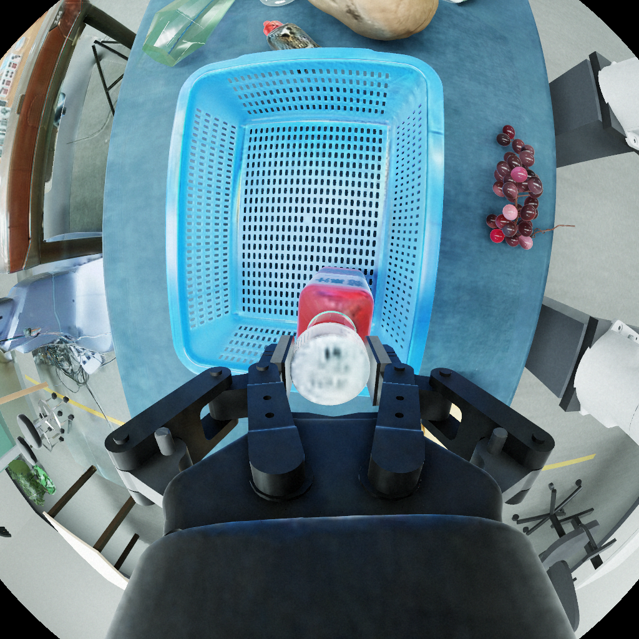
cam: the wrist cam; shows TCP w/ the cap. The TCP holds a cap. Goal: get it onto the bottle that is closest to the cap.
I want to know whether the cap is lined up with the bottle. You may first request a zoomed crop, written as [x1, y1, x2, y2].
[250, 260, 390, 400]
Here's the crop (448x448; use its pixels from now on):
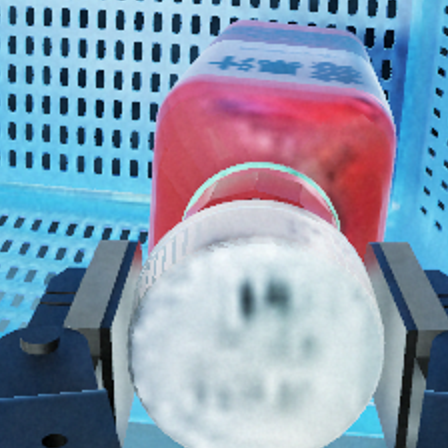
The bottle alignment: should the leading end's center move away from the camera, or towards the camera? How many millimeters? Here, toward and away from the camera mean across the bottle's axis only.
away, 5 mm
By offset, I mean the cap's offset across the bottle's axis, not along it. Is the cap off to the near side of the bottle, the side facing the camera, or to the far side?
near
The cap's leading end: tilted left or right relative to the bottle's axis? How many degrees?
left, 6°
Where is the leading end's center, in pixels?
[253, 314]
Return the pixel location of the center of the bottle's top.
[254, 273]
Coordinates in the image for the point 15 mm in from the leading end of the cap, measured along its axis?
[255, 356]
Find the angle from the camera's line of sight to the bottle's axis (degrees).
23°
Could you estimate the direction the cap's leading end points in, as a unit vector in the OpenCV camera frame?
[0.01, -0.29, 0.96]
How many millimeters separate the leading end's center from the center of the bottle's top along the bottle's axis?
29 mm
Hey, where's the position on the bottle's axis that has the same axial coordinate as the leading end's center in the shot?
[241, 337]
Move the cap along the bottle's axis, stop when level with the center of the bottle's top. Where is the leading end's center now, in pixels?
[264, 253]
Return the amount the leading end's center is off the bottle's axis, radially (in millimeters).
5 mm
